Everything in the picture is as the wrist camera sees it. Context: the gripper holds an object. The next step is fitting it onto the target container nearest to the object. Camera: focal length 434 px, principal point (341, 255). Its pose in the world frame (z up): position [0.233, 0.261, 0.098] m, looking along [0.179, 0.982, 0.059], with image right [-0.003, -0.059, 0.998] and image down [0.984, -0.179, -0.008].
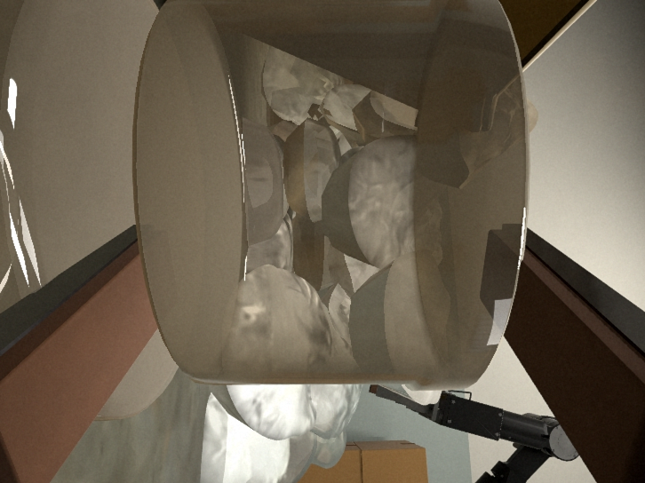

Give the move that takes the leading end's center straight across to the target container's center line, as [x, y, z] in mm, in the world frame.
[-0.4, -10.0, 0.0]
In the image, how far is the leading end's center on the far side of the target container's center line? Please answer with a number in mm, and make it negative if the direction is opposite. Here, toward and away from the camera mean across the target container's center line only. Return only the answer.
10
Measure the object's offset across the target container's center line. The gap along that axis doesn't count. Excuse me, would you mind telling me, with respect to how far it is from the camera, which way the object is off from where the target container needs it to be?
Too far from the camera
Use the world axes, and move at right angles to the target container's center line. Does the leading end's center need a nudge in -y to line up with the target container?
Yes
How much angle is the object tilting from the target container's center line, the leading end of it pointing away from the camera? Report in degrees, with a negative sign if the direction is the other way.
2
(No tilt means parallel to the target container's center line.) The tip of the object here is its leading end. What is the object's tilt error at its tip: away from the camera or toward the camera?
The tip is off by 2° away from the camera.
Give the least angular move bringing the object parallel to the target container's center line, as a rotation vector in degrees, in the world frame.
[-2, 0, 0]
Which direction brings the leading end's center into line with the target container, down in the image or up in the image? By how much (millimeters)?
0 mm
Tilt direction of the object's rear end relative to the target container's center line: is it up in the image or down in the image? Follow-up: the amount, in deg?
0°
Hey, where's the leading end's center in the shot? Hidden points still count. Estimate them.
(208, 199)
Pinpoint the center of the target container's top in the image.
(154, 199)
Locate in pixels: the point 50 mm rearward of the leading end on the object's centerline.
(405, 197)
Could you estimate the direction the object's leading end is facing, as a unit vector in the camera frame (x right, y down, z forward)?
[-1.00, 0.01, -0.03]
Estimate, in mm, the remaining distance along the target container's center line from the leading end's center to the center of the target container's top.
10 mm
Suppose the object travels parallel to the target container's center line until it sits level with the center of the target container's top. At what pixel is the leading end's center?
(168, 199)
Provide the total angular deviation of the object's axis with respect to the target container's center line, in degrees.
2°
